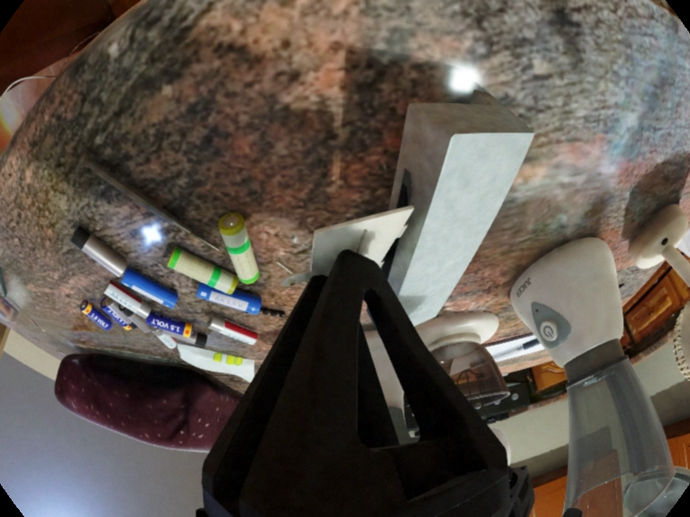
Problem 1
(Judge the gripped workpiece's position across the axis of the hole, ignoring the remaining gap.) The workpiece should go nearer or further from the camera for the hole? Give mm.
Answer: Further, 2.6 mm.

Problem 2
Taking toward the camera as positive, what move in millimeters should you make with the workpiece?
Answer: -2.6 mm

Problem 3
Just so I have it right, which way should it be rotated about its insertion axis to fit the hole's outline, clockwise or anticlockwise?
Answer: Anticlockwise

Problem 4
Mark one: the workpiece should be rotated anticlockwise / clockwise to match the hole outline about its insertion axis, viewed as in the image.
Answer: anticlockwise

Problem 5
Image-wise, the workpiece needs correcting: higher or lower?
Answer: Higher

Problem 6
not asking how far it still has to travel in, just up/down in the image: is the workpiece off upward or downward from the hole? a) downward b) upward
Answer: a
